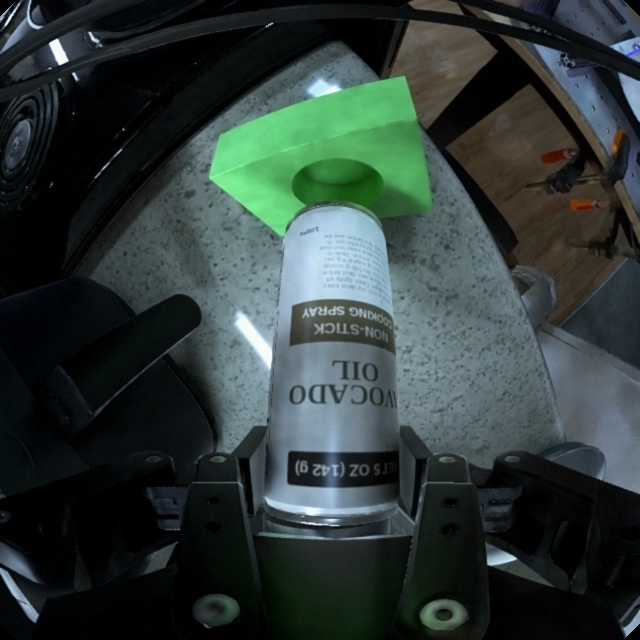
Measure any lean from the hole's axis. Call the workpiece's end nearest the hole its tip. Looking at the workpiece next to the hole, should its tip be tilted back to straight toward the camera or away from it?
Its tip should be tilted back toward the camera.
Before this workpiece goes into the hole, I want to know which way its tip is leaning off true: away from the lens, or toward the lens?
Away from the lens
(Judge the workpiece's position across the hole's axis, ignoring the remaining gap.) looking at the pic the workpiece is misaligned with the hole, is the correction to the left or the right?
to the right
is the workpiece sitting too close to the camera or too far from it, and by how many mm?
too close to the camera, 3 mm
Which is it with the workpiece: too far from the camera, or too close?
Too close to the camera, 3 mm.
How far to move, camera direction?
3 mm away from the camera.
